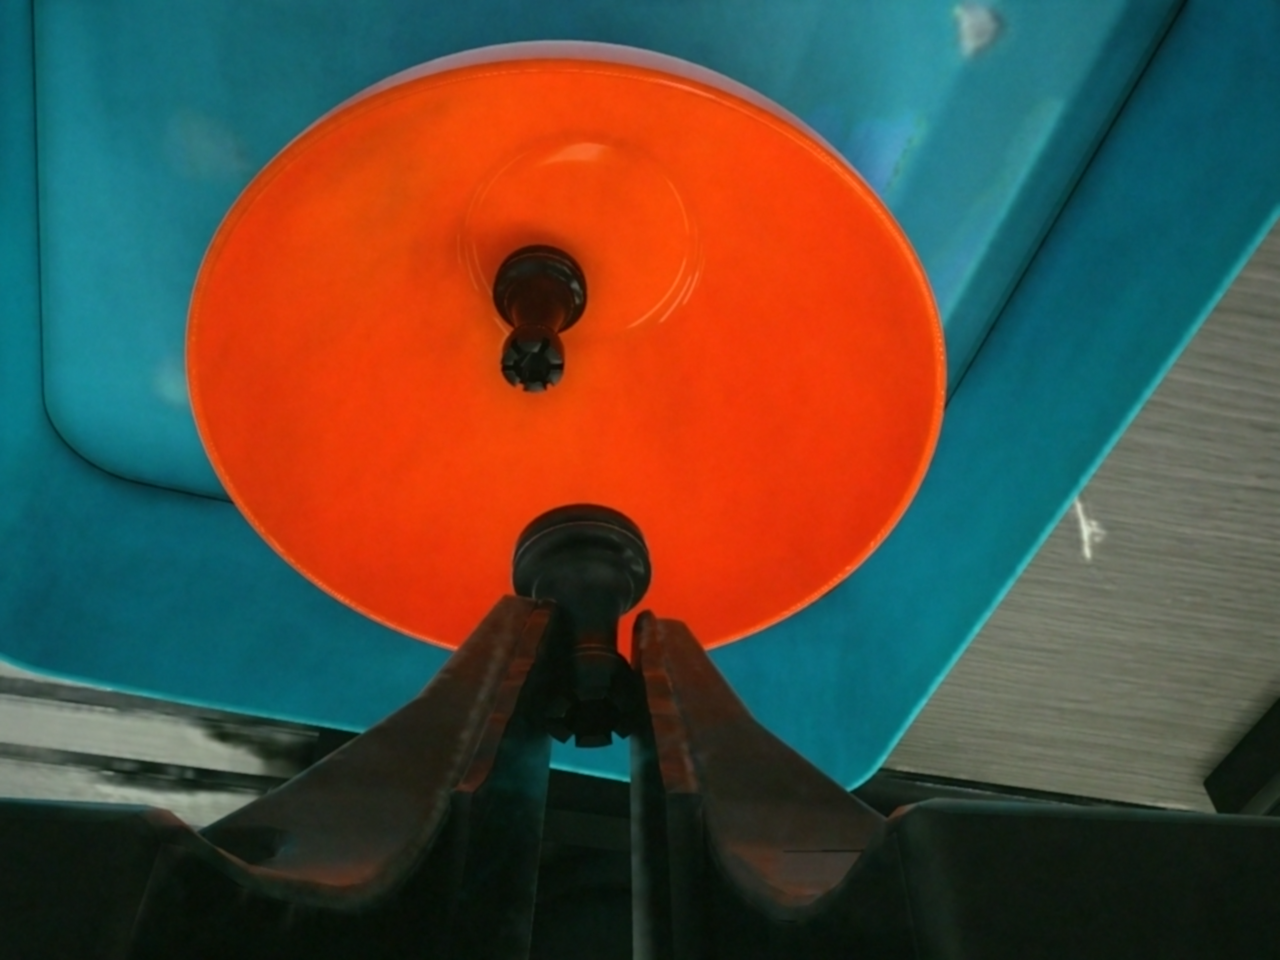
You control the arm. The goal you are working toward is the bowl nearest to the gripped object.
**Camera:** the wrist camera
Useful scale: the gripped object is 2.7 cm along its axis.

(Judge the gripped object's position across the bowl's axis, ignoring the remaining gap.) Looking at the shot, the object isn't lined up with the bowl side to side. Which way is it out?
Right
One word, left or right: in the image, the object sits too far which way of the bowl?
right
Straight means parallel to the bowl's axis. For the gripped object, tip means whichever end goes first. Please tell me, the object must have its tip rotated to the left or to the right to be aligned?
To the right.
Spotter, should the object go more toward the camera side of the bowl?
No
